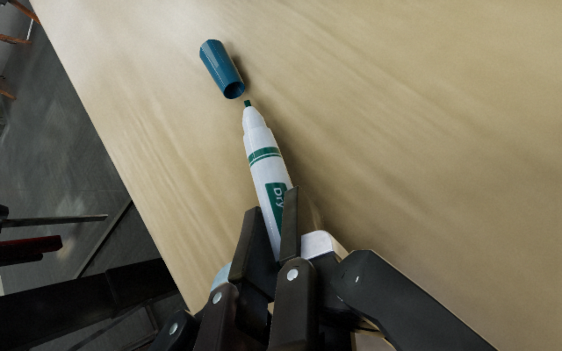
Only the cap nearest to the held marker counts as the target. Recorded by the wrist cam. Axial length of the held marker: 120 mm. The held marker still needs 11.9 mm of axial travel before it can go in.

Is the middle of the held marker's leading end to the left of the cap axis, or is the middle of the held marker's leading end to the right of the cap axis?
Right

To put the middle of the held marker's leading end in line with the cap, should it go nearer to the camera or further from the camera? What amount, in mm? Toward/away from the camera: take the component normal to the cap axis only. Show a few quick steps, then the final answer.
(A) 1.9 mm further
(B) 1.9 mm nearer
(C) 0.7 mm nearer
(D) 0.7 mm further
Leading end at [246, 100], cap at [234, 90]
Gap along the axis ≈ 11.9 mm
Pushed straight in, it lands at [237, 86]
Its miss has a component of 2.3 px nearer to the camera
Scale that way ≈ 1.19 px/mm
Offset = 2.3 / 1.19 = 1.9 mm
Answer: A

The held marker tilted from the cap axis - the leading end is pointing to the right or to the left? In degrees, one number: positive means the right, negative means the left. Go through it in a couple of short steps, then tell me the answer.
Leading end at [246, 100]
50 mm back along its center line: [270, 178]
If it were straight, that would be at [287, 172]
The difference has a component of 17.5 px to the left
At about 1.99 px/mm, that's 17.5 / 1.99 = 8.8 mm
Its tail end leans asin(8.8 / 50) = 10° that way, so its leading end points to the right
Answer: 10

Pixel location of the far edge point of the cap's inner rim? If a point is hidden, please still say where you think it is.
[238, 96]

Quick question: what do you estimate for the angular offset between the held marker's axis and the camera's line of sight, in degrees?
51°

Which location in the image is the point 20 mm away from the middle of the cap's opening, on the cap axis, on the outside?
[248, 115]

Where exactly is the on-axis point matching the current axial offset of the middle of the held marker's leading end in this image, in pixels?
[242, 105]
